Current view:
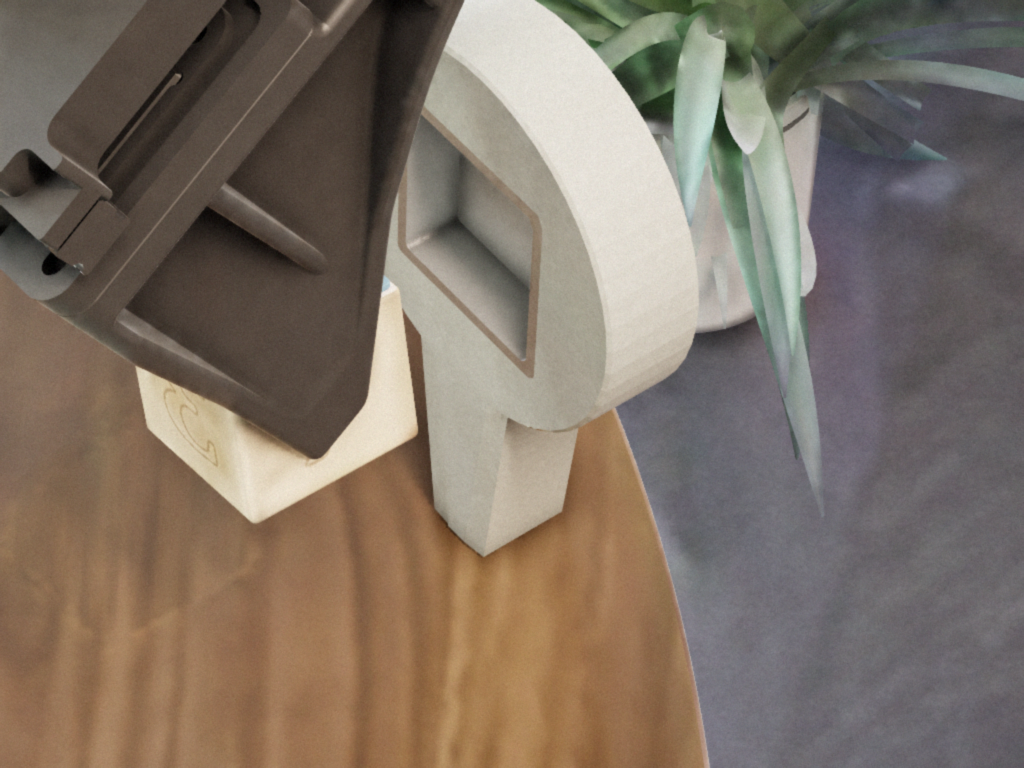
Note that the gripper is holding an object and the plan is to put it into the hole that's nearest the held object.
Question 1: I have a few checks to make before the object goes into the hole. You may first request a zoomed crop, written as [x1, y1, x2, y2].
[60, 0, 610, 550]
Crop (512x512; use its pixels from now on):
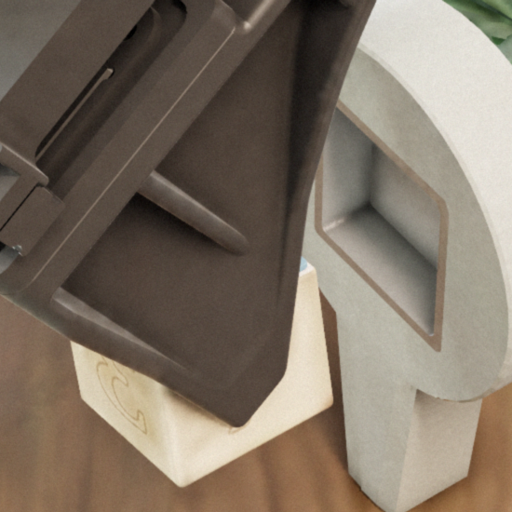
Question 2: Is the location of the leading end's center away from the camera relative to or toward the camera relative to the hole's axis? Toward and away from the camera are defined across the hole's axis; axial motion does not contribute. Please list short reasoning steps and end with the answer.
Leading end at (273, 291), hole at (379, 218)
Gap along the axis ≈ 22.0 mm
Pushed straight in, it lands at (381, 233)
Its miss has a component of 5.2 px away from the camera
Scale that way ≈ 2.75 px/mm
Offset = 5.2 / 2.75 = 1.9 mm
=> away
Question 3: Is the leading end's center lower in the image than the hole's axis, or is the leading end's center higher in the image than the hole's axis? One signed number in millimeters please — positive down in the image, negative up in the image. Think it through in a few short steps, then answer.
Leading end at (273, 291), hole at (379, 218)
Gap along the axis ≈ 22.0 mm
Pushed straight in, it lands at (381, 233)
Its miss has a component of 14.2 px down in the image
Scale that way ≈ 6.14 px/mm
Offset = 14.2 / 6.14 = 2.3 mm
=> 2.3
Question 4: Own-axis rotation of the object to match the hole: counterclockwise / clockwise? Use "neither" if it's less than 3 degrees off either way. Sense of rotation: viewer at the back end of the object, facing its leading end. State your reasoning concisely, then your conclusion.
Across its leading end, its midline runs from (262, 216) to (283, 364)
Matched to the hole, that would run from (272, 224) to (273, 355)
So it's rolled about 10° counterclockwise
=> clockwise
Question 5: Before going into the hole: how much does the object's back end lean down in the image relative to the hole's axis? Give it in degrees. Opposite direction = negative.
0
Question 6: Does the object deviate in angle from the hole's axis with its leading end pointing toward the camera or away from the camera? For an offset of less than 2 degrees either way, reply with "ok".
ok
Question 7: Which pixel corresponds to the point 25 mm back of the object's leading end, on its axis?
(145, 360)
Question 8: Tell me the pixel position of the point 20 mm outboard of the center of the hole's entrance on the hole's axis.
(280, 270)
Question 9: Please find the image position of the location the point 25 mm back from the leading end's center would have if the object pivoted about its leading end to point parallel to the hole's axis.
(145, 359)
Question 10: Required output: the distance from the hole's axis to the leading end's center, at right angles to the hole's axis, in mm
3.0 mm
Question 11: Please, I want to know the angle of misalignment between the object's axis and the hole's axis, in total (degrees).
1 degree
